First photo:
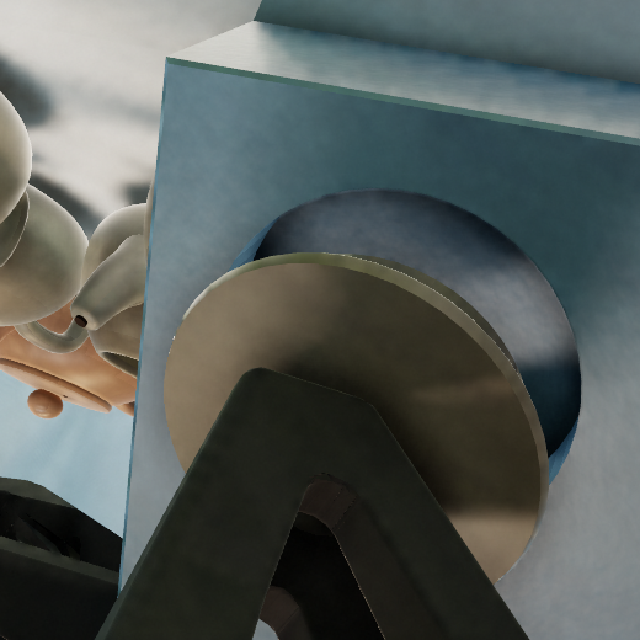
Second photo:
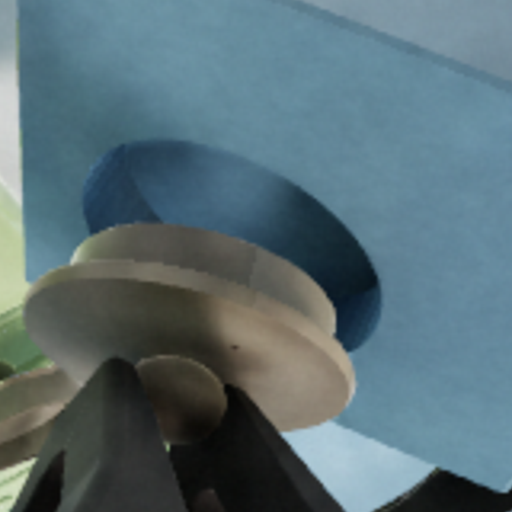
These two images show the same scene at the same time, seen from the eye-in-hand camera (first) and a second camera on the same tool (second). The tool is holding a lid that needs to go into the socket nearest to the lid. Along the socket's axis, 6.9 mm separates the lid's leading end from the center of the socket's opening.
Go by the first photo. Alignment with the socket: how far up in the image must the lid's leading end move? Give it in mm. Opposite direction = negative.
0

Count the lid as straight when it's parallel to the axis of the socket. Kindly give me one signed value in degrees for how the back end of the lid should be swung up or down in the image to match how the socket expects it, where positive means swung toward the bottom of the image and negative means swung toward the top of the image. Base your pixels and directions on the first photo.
-10.7°

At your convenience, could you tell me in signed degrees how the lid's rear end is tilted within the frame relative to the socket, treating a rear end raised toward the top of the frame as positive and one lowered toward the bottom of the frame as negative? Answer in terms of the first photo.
-10.7°

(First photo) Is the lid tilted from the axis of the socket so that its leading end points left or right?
Right

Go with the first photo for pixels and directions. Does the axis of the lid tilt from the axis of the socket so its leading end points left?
No

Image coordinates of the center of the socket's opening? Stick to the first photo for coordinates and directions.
(386, 374)

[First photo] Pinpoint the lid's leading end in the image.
(376, 394)

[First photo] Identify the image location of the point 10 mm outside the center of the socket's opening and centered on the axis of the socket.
(365, 405)

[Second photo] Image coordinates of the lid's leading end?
(203, 294)

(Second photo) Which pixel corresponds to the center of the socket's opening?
(226, 259)

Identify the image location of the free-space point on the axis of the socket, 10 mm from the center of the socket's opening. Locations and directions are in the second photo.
(195, 314)

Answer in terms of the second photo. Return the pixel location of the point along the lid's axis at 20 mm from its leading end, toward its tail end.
(163, 429)

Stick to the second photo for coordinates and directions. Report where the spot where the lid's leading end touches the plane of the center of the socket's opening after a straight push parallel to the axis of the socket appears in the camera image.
(225, 257)

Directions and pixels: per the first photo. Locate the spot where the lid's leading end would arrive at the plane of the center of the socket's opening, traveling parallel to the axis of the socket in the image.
(390, 373)
